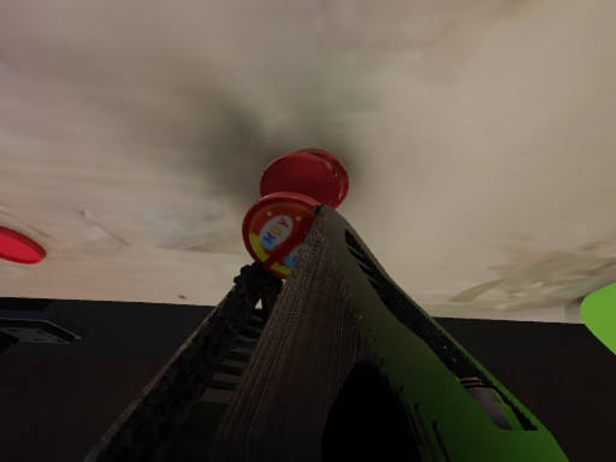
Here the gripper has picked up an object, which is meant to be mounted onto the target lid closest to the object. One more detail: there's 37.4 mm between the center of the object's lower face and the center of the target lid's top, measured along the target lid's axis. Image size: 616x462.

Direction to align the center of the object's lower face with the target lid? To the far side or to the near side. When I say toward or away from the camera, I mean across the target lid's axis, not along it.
Near side

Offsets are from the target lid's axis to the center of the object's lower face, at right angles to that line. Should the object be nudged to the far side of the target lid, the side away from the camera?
No

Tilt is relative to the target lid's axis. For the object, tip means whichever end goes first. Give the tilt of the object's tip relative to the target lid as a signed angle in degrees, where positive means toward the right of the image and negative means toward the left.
+13°

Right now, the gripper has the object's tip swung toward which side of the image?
Right

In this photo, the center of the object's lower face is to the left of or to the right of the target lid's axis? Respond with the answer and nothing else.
Left

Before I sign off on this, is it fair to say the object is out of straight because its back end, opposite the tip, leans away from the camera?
No

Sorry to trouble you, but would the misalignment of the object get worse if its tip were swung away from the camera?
Yes

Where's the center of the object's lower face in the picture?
(292, 239)

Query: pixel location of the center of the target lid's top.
(299, 194)

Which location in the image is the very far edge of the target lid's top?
(297, 223)

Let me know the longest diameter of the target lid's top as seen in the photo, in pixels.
80 px

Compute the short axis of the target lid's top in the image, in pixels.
68 px

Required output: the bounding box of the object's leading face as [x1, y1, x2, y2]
[245, 191, 342, 277]

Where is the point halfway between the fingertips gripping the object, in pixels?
(295, 242)

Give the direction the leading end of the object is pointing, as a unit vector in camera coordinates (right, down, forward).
[0.21, -0.51, 0.83]

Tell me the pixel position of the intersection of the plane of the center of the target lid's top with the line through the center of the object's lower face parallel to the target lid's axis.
(296, 196)
